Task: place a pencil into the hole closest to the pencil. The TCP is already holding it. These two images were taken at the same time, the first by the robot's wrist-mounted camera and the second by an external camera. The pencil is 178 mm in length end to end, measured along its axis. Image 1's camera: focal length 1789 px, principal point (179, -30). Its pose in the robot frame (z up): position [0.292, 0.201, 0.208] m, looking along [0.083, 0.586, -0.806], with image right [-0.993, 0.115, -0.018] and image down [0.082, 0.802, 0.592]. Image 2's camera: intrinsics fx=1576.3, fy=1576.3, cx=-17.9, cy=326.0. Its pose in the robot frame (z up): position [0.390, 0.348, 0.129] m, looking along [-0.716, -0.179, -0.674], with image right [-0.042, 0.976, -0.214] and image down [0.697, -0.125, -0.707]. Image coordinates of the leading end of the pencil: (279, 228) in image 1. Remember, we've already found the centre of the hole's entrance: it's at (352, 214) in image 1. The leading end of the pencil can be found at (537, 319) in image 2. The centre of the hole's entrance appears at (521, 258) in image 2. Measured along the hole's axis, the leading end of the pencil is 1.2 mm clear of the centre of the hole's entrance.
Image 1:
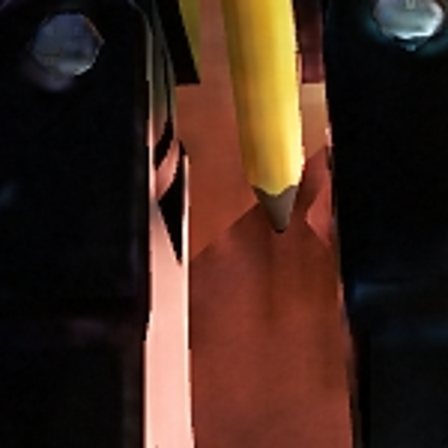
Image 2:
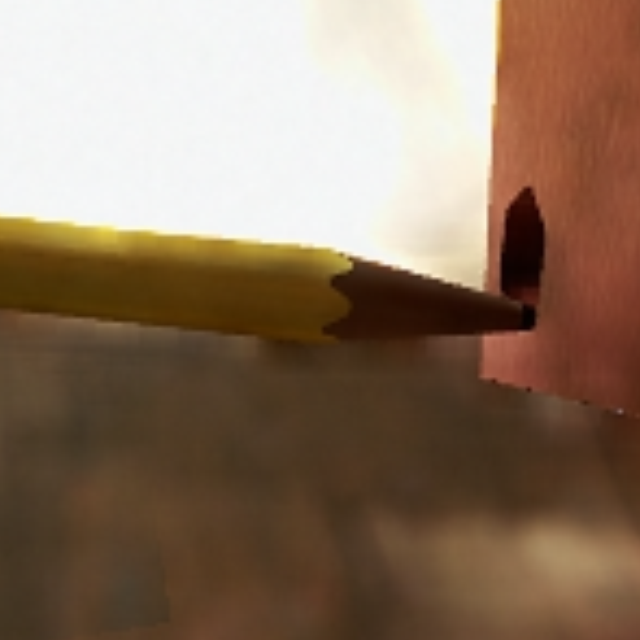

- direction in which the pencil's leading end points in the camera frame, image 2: [0.99, 0.11, 0.02]
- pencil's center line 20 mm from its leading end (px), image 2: (279, 291)
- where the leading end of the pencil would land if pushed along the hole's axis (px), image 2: (553, 319)
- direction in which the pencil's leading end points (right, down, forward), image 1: [0.10, 0.59, 0.80]
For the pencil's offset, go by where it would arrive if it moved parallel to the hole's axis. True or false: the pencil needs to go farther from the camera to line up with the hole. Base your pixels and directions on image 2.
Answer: True
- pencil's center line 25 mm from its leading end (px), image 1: (269, 130)
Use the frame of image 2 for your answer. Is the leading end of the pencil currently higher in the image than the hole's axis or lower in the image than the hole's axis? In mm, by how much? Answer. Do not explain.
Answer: 5 mm lower
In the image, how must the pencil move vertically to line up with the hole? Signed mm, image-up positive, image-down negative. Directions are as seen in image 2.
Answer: +5 mm
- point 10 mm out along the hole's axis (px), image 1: (348, 171)
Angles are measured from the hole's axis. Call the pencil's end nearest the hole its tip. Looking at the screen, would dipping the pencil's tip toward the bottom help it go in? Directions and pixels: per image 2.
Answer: No
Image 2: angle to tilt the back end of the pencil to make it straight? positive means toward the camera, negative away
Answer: -2°
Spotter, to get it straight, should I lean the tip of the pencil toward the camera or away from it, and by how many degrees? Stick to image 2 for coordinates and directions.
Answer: Toward the camera, 2°
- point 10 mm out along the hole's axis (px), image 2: (398, 254)
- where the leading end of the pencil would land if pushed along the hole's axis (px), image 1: (280, 233)
